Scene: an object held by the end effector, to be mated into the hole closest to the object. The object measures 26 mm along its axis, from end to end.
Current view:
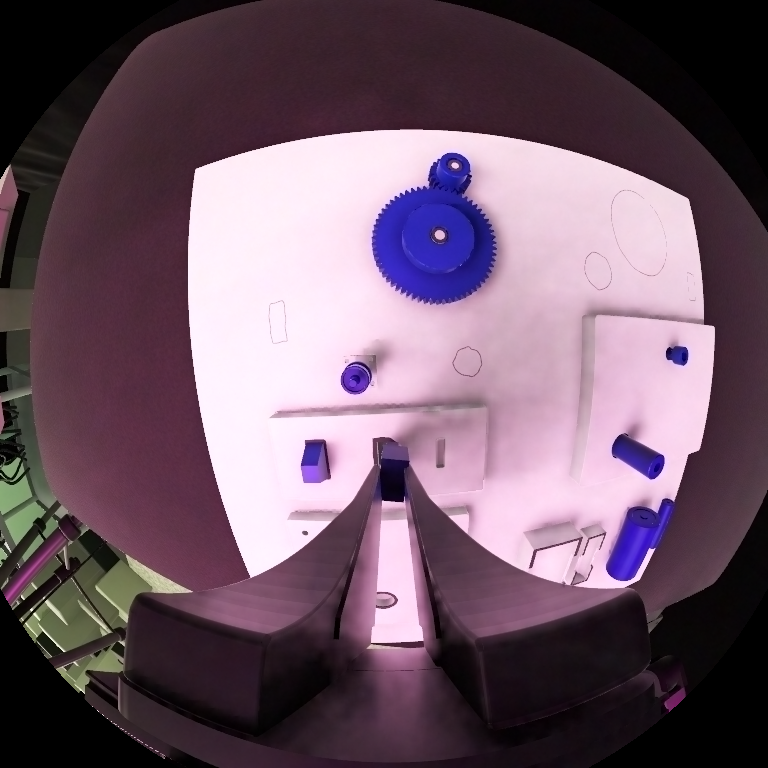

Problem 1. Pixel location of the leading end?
(393, 456)

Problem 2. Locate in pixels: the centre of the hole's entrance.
(386, 457)

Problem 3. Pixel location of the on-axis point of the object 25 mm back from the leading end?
(392, 479)

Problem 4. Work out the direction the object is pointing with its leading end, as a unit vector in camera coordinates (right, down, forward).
[0.03, -0.17, 0.98]

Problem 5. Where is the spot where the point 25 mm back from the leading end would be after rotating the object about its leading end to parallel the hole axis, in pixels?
(394, 480)

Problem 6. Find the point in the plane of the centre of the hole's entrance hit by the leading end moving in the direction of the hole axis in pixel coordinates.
(392, 454)

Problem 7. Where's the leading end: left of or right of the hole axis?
right

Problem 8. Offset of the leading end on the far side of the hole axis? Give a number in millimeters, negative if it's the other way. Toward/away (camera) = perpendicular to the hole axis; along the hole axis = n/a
-2.1

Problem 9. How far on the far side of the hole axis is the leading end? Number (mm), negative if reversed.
-2.1

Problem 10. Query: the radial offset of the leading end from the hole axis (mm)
3.8 mm
